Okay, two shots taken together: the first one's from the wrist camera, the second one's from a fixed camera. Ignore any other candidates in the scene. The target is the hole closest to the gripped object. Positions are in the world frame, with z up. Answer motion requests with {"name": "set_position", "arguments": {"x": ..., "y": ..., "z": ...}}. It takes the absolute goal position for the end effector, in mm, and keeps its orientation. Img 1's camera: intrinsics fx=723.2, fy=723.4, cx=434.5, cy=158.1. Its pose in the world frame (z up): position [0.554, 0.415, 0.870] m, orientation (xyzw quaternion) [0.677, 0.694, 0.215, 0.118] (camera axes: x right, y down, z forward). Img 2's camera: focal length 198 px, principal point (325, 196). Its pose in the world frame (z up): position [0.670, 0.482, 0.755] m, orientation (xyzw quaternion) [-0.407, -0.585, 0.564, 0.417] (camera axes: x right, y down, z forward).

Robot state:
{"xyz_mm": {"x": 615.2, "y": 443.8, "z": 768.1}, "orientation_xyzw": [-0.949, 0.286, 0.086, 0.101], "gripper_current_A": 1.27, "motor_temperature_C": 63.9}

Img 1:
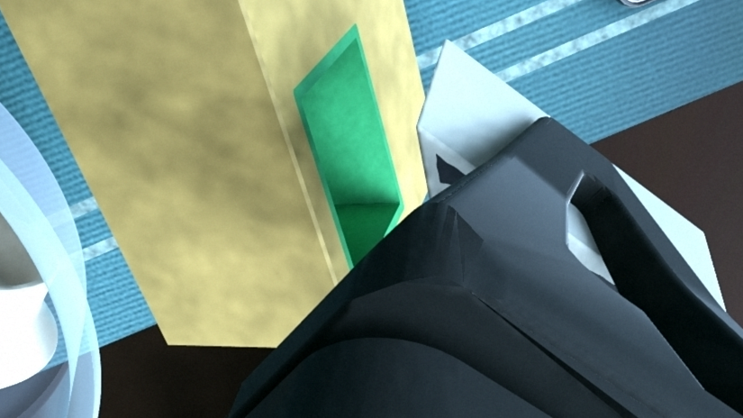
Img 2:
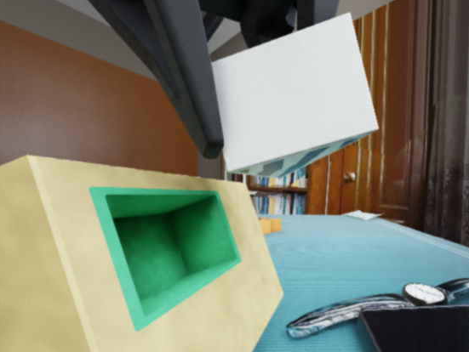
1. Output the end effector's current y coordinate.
443.8 mm

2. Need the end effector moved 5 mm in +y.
{"name": "set_position", "arguments": {"x": 615.2, "y": 448.8, "z": 768.1}}
